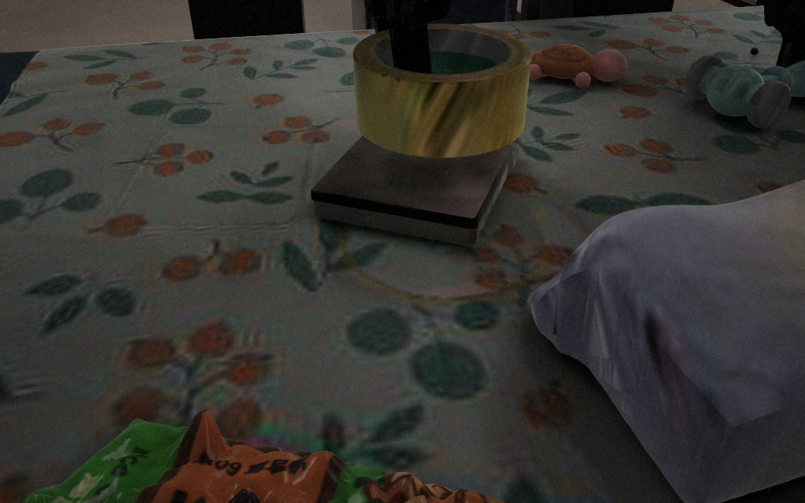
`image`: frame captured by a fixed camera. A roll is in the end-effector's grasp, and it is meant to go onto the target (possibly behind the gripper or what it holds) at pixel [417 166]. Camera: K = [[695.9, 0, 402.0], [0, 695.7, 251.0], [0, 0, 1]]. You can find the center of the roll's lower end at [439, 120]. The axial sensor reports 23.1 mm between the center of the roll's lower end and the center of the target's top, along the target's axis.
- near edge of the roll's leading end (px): [440, 158]
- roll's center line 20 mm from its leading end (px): [440, 88]
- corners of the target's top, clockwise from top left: [371, 123], [515, 144], [476, 220], [307, 190]
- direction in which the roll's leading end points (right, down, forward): [0.01, 0.82, 0.57]
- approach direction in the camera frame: [0.00, 0.83, 0.56]
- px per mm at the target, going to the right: 1.7
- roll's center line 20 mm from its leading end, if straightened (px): [440, 88]
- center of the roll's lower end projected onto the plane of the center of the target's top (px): [438, 155]
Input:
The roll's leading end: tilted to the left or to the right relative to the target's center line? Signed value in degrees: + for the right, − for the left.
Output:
0
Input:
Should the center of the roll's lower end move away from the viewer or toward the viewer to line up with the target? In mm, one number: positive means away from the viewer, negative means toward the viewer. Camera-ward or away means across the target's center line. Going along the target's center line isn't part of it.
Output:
-16
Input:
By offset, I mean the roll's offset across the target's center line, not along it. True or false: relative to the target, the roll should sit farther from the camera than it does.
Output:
False
